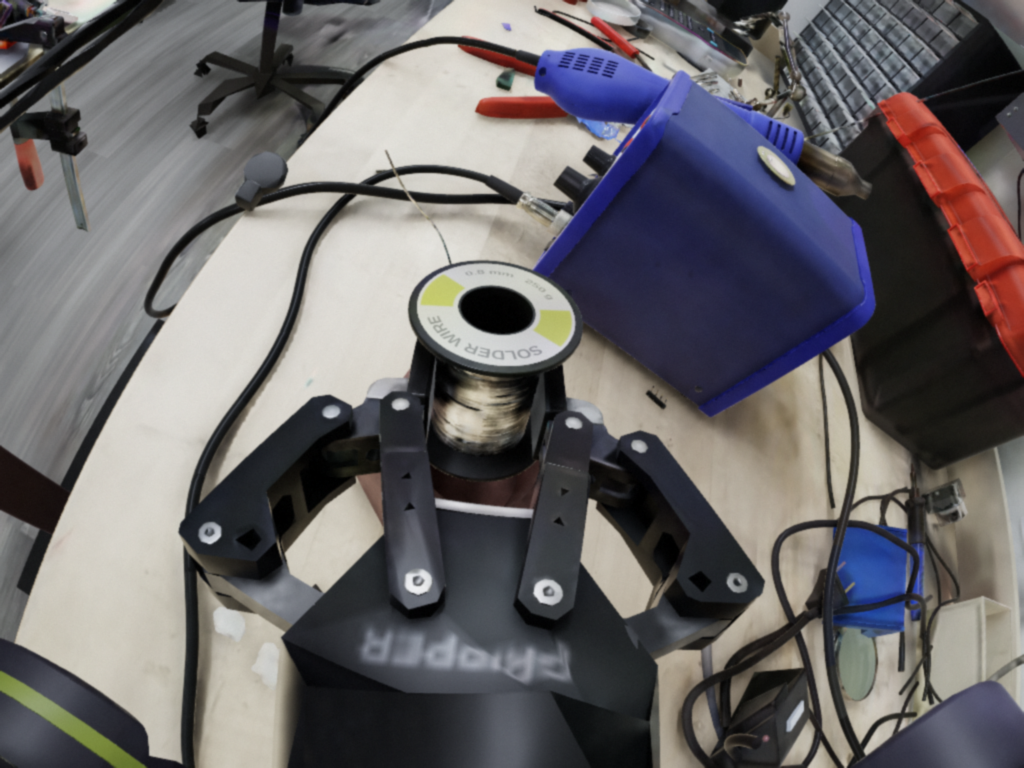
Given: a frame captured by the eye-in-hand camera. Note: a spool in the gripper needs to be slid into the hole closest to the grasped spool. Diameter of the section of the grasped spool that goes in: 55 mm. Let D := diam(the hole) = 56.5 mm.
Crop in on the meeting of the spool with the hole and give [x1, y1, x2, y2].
[230, 60, 700, 530]
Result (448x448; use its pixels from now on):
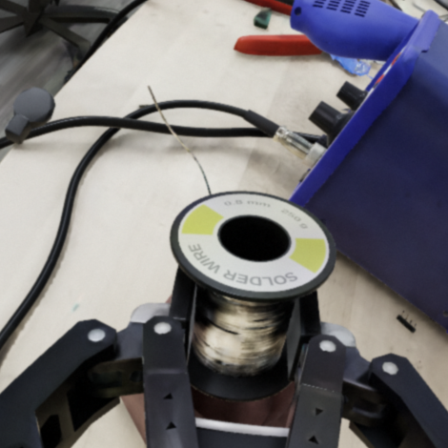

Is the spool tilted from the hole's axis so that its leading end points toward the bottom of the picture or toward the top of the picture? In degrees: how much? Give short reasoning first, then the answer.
Leading end at (236, 344)
50 mm back along its center line: (253, 247)
If it were straight, that would be at (291, 287)
The difference has a component of 37.6 px toward the top of the picture
At about 2.65 px/mm, that's 37.6 / 2.65 = 14.2 mm
Its back end leans asin(14.2 / 50) = 16° that way, so its leading end points toward the bottom of the picture
=> down, 16°

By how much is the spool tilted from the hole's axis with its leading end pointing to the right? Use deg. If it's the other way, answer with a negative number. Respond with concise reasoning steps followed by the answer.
Leading end at (236, 344)
50 mm back along its center line: (253, 247)
If it were straight, that would be at (291, 287)
The difference has a component of 34.7 px to the left
At about 2.92 px/mm, that's 34.7 / 2.92 = 11.9 mm
Its back end leans asin(11.9 / 50) = 14° that way, so its leading end points to the right
=> 14

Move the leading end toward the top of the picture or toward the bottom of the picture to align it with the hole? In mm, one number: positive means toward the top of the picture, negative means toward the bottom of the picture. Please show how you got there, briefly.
Leading end at (236, 344), hole at (238, 363)
Gap along the axis ≈ 11.1 mm
Pushed straight in, it lands at (227, 353)
Its miss has a component of 8.1 px toward the top of the picture
Scale that way ≈ 2.23 px/mm
Offset = 8.1 / 2.23 = 3.6 mm
=> -3.6
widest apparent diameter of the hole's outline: 134 px
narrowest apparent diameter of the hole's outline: 117 px
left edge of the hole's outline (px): (172, 353)
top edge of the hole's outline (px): (239, 303)
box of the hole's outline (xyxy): [173, 302, 298, 429]
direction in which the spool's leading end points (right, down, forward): [-0.15, 0.68, 0.71]
